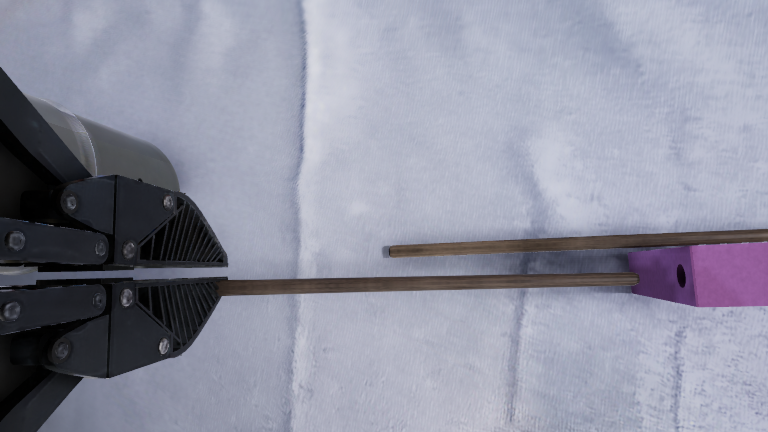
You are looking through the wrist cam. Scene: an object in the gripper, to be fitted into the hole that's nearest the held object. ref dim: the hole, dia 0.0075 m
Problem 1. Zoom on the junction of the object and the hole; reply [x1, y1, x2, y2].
[550, 210, 710, 370]
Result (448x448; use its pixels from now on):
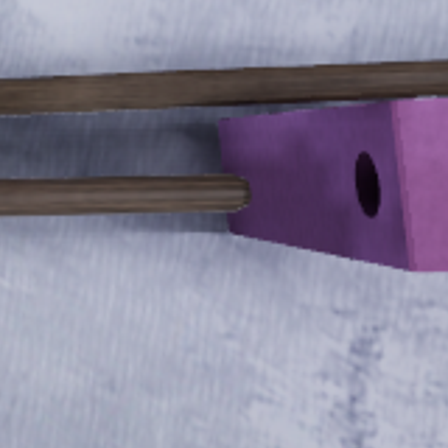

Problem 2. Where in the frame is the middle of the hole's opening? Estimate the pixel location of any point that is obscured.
[367, 184]

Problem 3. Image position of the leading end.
[246, 192]

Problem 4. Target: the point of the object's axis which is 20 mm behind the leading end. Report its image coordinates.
[72, 196]

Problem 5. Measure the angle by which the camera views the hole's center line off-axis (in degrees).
72°

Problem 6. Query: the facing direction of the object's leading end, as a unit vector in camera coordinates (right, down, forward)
[0.99, -0.05, -0.16]

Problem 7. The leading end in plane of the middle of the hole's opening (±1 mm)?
no

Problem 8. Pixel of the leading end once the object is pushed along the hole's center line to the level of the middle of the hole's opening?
[347, 188]

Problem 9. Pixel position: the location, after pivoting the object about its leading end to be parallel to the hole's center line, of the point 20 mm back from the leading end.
[70, 198]

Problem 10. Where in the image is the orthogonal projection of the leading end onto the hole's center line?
[260, 188]

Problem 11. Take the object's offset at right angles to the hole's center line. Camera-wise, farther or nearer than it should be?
Farther

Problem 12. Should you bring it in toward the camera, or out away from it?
In toward the camera

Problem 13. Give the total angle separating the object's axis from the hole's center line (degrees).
4°
